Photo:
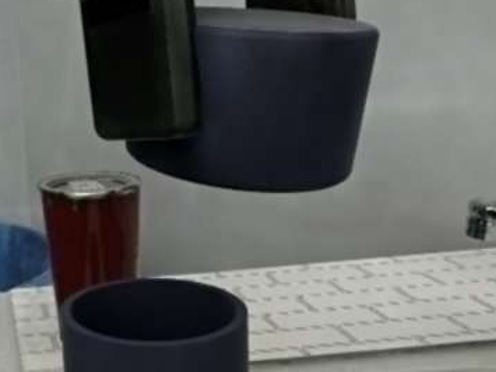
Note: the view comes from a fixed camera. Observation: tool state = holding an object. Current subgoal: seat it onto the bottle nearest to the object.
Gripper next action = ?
Swing the object's tail end 8° to the left and 7° further from the camera, pivoting on its bottom. Move the object 17 mm to the left and 8 mm nearer to the camera. Then guide it straight on.
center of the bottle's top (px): [151, 307]
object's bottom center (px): [232, 157]
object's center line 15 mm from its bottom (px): [243, 82]
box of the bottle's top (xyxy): [60, 277, 247, 346]
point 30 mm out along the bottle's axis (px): [145, 159]
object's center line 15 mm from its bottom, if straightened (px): [231, 81]
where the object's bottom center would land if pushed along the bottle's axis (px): [235, 294]
